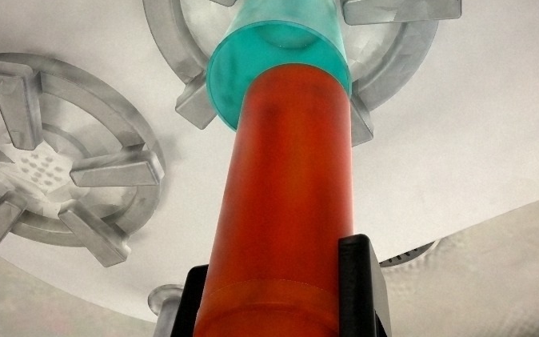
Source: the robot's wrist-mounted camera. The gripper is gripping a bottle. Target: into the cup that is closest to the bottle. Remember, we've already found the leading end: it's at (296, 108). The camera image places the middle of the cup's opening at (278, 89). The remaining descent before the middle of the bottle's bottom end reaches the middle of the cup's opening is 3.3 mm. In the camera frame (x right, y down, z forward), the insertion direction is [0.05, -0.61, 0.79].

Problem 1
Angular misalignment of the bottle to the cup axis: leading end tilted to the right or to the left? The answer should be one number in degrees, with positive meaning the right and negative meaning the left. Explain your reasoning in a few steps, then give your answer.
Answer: Leading end at (296, 108)
50 mm back along its center line: (285, 215)
If it were straight, that would be at (285, 213)
The difference has a component of 0.1 px to the right
At about 3.83 px/mm, that's 0.1 / 3.83 = 0.0 mm
Its tail end leans asin(0.0 / 50) = 0° that way
=> 0

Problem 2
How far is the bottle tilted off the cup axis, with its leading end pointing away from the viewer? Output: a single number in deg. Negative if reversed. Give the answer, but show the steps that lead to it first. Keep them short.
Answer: If it were straight, the bottle would be seen about 33° from end-on
It's seen about 34° from end-on
Its tail end leans 34 - 33 = 1° away from the viewer, so its leading end points toward the viewer
=> -1

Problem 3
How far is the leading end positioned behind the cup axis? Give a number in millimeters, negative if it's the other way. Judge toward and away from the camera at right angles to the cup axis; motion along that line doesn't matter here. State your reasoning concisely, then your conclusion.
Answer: Leading end at (296, 108), cup at (278, 89)
Gap along the axis ≈ 3.3 mm
Pushed straight in, it lands at (297, 102)
Its miss has a component of 11.1 px away from the viewer
Scale that way ≈ 2.53 px/mm
Offset = 11.1 / 2.53 = 4.4 mm
=> 4.4

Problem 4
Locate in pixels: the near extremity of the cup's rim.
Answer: (286, 24)

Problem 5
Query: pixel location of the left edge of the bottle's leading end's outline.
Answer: (243, 100)

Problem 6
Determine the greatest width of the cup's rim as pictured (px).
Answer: 139 px

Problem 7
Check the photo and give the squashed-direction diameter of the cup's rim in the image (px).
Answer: 118 px

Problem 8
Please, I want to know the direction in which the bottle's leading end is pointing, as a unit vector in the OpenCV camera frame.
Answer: [0.06, -0.62, 0.78]

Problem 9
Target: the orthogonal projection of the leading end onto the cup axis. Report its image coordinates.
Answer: (277, 94)
